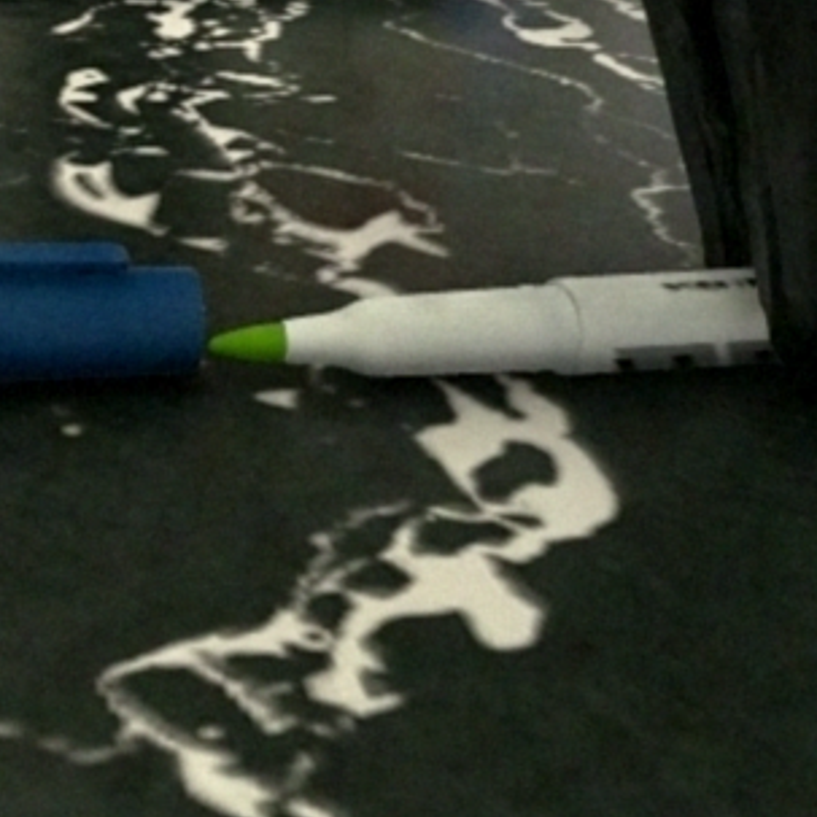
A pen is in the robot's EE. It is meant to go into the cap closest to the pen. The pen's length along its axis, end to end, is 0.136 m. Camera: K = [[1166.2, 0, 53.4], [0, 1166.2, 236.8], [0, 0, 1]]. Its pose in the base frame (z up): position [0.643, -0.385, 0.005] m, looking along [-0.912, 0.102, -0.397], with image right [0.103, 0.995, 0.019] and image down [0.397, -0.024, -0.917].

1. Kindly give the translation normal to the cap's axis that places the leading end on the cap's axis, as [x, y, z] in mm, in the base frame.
[-2.4, 0.0, 1.8]
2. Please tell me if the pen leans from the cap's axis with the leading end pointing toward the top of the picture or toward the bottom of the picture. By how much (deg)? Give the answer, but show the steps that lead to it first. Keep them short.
Leading end at (208, 346)
50 mm back along its center line: (673, 319)
If it were straight, that would be at (673, 332)
The difference has a component of 12.8 px toward the top of the picture
At about 9.52 px/mm, that's 12.8 / 9.52 = 1.3 mm
Its back end leans asin(1.3 / 50) = 1° that way, so its leading end points toward the bottom of the picture
So: 1 deg down
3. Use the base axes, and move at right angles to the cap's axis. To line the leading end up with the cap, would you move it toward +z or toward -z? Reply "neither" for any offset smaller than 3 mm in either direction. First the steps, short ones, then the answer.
Move toward the bottom of the picture ≈ -2.8 mm, along [0.48, 0.00, -0.88]
Move away from the viewer ≈ 1.3 mm, along [-0.88, 0.00, -0.48]
z: -2.8 × -0.88 + 1.3 × -0.48 = 1.8 mm
So: neither
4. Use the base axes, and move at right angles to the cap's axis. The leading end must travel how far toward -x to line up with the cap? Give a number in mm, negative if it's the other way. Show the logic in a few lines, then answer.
Move toward the bottom of the picture ≈ -2.8 mm, along [0.48, 0.00, -0.88]
Move away from the viewer ≈ 1.3 mm, along [-0.88, 0.00, -0.48]
x: -2.8 × 0.48 + 1.3 × -0.88 = -2.5 mm
So: 2.5
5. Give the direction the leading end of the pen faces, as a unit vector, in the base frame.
[0.01, -1.00, -0.02]
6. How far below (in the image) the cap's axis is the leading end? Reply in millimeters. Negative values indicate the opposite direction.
2.8
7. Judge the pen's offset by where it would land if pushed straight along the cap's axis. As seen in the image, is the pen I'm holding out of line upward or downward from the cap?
downward
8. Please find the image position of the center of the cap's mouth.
(192, 319)
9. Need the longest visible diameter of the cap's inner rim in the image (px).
91
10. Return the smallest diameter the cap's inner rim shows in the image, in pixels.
20
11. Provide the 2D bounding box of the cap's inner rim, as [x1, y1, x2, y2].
[182, 274, 203, 365]
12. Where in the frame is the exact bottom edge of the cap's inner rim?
(194, 365)
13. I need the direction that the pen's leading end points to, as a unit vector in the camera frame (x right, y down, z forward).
[-0.99, 0.05, -0.10]
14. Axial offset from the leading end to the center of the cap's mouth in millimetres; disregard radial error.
1.3 mm
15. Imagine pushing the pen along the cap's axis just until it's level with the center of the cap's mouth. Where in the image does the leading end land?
(196, 346)
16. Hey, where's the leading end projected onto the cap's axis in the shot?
(204, 319)
